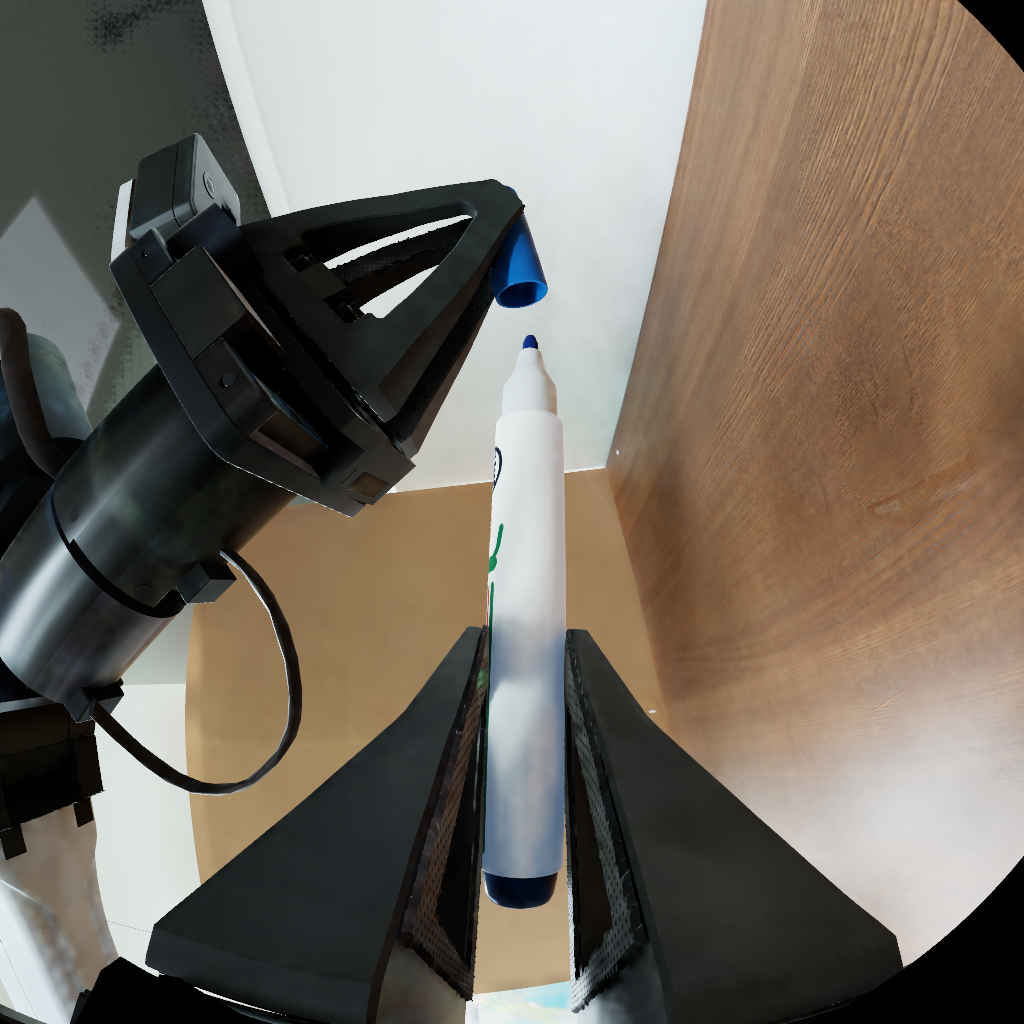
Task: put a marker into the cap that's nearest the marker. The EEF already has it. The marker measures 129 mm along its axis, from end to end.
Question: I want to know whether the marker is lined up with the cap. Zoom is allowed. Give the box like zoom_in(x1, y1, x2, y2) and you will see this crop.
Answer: zoom_in(390, 210, 610, 430)
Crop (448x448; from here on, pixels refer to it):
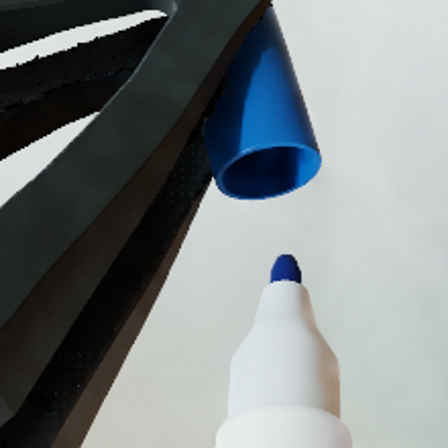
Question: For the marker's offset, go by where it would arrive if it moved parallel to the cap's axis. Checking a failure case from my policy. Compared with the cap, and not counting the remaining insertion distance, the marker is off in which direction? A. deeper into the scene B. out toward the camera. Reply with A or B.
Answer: B
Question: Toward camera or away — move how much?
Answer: 8 mm away from the camera.
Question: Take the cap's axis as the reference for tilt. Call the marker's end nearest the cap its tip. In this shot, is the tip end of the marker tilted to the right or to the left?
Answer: It's tilted to the right.
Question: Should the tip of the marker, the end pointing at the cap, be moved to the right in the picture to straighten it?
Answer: No
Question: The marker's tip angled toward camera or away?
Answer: away
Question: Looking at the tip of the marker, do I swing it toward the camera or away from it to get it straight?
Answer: Toward
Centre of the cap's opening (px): (269, 172)
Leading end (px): (285, 256)
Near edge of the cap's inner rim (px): (262, 148)
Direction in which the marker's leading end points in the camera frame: [0.03, -0.93, 0.37]
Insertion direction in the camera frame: [-0.21, -0.97, 0.12]
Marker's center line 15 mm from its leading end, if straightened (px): (313, 363)
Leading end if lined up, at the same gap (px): (297, 281)
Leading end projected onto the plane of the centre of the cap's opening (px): (256, 143)
